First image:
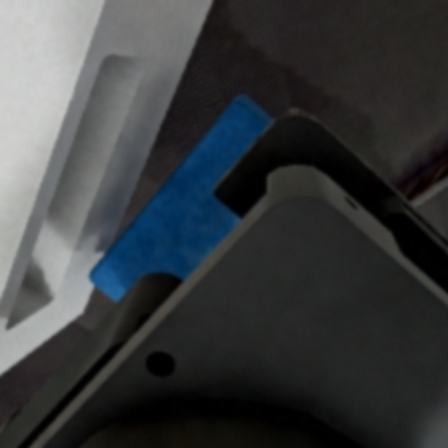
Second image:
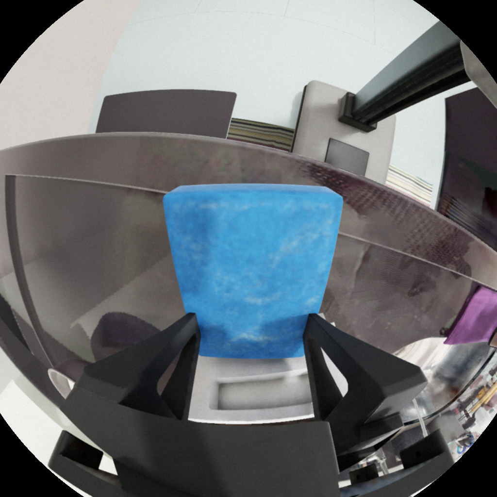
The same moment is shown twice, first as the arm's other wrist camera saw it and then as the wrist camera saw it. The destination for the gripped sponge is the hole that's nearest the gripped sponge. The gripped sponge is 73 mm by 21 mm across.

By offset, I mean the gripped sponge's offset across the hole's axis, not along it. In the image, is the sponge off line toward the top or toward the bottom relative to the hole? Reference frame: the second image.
Toward the top
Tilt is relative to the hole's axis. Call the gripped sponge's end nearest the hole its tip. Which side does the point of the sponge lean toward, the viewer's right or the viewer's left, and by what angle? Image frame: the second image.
The viewer's left, 15°
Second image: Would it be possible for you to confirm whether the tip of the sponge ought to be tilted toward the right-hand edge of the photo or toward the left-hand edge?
It ought to be tilted toward the right-hand edge.
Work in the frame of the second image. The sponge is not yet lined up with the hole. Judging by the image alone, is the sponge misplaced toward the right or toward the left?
Toward the left
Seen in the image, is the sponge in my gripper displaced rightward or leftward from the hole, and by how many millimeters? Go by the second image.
Leftward, 4.3 mm
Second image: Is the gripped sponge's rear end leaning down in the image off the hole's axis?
No
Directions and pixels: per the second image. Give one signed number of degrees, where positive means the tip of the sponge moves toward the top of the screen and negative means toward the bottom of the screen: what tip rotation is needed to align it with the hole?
10
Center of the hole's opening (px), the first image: [75, 197]
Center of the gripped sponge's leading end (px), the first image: [161, 186]
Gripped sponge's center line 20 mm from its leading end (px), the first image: [211, 228]
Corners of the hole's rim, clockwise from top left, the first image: [104, 53], [149, 58], [54, 300], [3, 334]
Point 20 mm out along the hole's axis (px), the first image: [140, 234]
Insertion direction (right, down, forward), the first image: [-0.87, -0.48, 0.08]
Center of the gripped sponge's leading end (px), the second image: [251, 347]
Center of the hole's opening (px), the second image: [262, 391]
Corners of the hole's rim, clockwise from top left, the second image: [211, 377], [316, 365], [323, 400], [208, 409]
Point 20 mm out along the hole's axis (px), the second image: [255, 385]
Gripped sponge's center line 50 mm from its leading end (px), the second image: [252, 295]
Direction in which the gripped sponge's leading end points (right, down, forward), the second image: [0.00, 0.88, 0.47]
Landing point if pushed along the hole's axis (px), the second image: [255, 353]
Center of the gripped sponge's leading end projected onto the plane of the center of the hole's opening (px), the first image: [128, 168]
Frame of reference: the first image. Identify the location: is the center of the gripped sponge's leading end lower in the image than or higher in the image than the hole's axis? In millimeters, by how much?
Higher, 14.7 mm
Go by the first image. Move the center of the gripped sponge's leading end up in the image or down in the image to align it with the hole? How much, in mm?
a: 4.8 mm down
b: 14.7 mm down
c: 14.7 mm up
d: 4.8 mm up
b
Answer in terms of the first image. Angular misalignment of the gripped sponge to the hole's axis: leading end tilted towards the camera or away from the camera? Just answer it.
Towards
